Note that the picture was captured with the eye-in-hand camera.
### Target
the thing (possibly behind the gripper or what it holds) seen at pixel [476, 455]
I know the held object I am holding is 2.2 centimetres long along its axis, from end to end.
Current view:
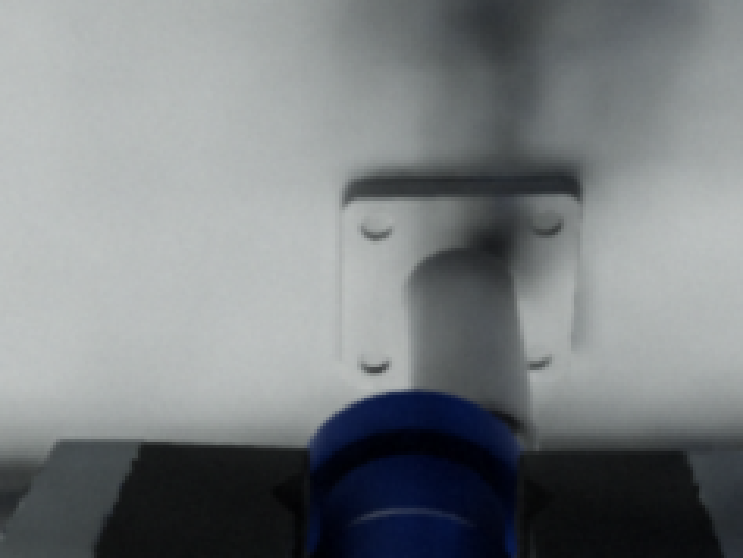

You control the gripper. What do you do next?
Swing the held object's rear end 3.9 degrees right, pivoting on its leading end. Shift the held object 4.1 mm right. Then push it straight on.
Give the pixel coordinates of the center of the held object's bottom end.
[414, 475]
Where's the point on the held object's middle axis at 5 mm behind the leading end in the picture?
[412, 541]
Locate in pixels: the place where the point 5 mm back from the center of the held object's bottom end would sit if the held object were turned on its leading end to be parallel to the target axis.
[417, 542]
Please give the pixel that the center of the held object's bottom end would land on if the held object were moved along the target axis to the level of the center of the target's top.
[413, 457]
